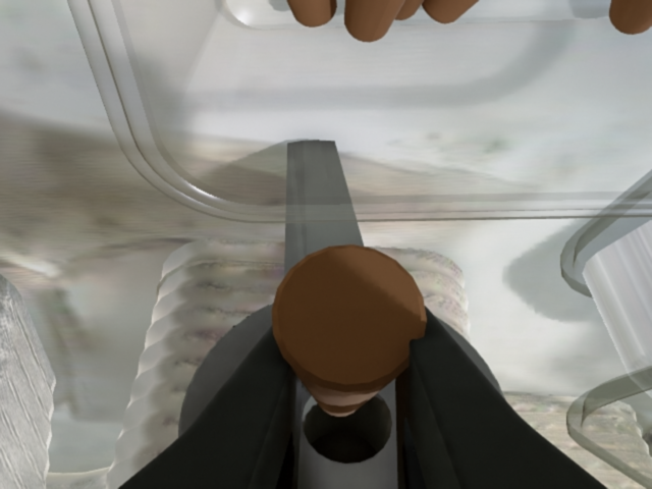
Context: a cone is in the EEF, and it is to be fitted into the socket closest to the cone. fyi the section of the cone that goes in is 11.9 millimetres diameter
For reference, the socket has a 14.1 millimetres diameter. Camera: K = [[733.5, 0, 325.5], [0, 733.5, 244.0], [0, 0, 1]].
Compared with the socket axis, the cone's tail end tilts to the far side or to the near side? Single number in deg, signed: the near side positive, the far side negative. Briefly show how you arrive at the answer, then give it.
Leading end at [339, 393]
30 mm back along its center line: [346, 339]
If it were straight, that would be at [349, 278]
The difference has a component of 55.1 px to the near side
At about 6.41 px/mm, that's 55.1 / 6.41 = 8.6 mm
Its tail end leans asin(8.6 / 30) = 17° that way, so its leading end points to the far side
So: 17
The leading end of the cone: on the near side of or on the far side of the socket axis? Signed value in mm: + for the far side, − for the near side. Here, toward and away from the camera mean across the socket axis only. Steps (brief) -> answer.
Leading end at [339, 393], socket at [347, 420]
Gap along the axis ≈ 0.7 mm
Pushed straight in, it lands at [339, 396]
Its miss has a component of 23.4 px to the far side
Scale that way ≈ 5.64 px/mm
Offset = 23.4 / 5.64 = 4.1 mm
So: 4.1
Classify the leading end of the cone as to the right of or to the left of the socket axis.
Left
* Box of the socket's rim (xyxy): [301, 380, 392, 463]
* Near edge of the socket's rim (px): [342, 463]
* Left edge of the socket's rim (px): [302, 415]
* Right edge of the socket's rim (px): [392, 425]
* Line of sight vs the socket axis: 28°
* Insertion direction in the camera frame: [-0.03, 0.65, 0.76]
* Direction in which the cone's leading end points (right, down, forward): [-0.01, 0.41, 0.91]
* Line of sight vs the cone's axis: 13°
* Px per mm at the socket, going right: 6.4
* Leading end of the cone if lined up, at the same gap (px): [347, 418]
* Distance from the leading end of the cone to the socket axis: 4.5 mm
